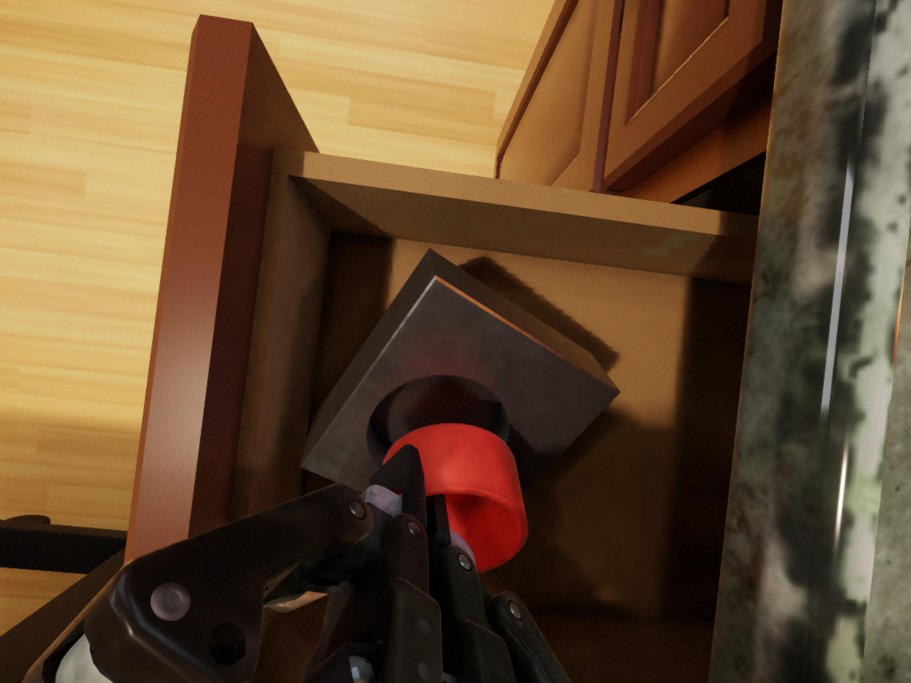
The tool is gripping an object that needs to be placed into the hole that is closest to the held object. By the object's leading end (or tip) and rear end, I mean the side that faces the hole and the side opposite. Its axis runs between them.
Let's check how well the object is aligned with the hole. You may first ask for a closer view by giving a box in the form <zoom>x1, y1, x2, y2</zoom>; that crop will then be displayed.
<zoom>310, 320, 590, 600</zoom>
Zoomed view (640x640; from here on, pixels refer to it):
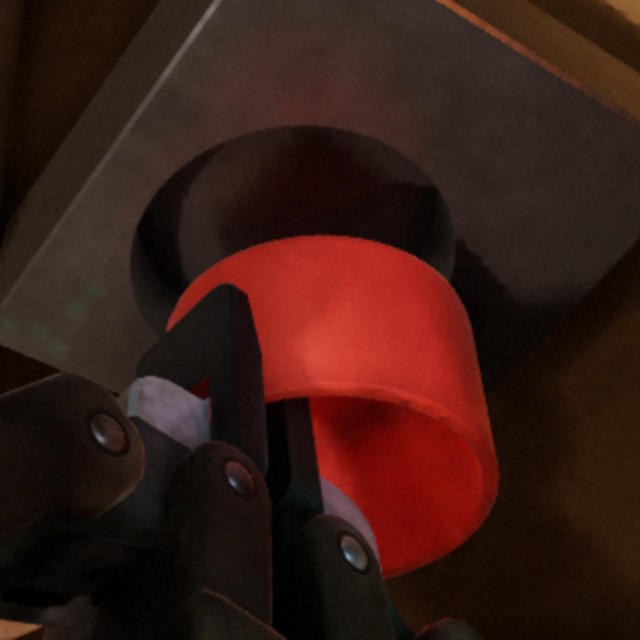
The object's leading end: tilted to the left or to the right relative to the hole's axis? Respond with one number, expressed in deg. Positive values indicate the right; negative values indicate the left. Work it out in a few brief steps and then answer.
Leading end at (318, 331)
20 mm back along its center line: (321, 433)
If it were straight, that would be at (331, 419)
The difference has a component of 11.5 px to the left
At about 6.4 px/mm, that's 11.5 / 6.4 = 1.8 mm
Its rear end leans asin(1.8 / 20) = 5° that way, so its leading end points to the right
Final answer: +5
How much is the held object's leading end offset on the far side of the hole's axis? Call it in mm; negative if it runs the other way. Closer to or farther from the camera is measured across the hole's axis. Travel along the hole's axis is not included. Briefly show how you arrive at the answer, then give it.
Leading end at (318, 331), hole at (295, 265)
Gap along the axis ≈ 9.2 mm
Pushed straight in, it lands at (313, 296)
Its miss has a component of 33.6 px further from the camera
Scale that way ≈ 4.44 px/mm
Offset = 33.6 / 4.44 = 7.6 mm
Final answer: +7.6
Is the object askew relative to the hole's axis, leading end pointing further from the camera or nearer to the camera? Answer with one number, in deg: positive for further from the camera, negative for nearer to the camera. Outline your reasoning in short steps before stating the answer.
If it were straight, the object would be seen about 42° from end-on
It's seen about 51° from end-on
Its rear end leans 51 - 42 = 9° further from the camera, so its leading end points nearer to the camera
Final answer: -9
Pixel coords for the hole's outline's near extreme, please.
(275, 127)
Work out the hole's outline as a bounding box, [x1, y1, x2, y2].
[130, 125, 454, 387]
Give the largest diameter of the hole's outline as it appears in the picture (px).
327 px
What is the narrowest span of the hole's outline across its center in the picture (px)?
259 px
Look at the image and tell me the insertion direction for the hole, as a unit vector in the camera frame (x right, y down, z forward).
[-0.11, -0.45, 0.88]
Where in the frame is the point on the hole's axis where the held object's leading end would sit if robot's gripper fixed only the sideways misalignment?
(299, 299)
